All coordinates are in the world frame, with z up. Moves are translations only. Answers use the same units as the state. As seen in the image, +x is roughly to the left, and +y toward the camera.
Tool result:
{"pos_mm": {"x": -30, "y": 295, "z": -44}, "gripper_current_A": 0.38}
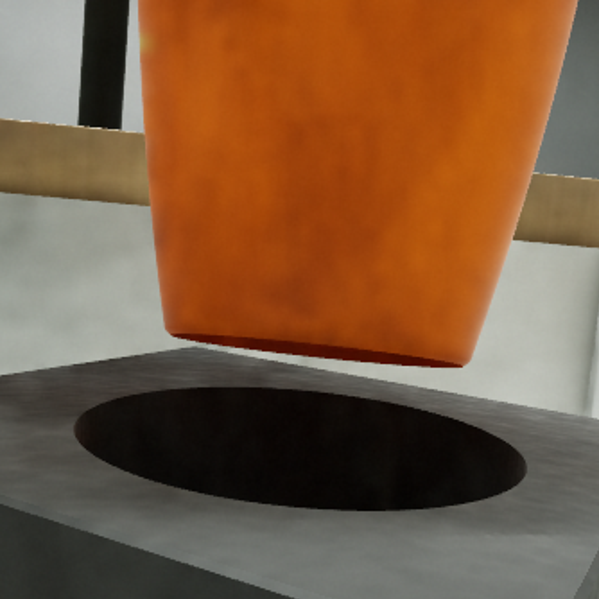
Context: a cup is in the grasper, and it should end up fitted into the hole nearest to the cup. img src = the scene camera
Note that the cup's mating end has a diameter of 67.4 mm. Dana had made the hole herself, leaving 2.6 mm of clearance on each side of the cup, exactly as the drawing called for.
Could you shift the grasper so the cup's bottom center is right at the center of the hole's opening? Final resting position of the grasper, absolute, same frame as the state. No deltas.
{"x": -29, "y": 298, "z": -57}
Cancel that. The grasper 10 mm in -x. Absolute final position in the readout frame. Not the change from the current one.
{"x": -40, "y": 295, "z": -44}
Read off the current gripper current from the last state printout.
0.38 A
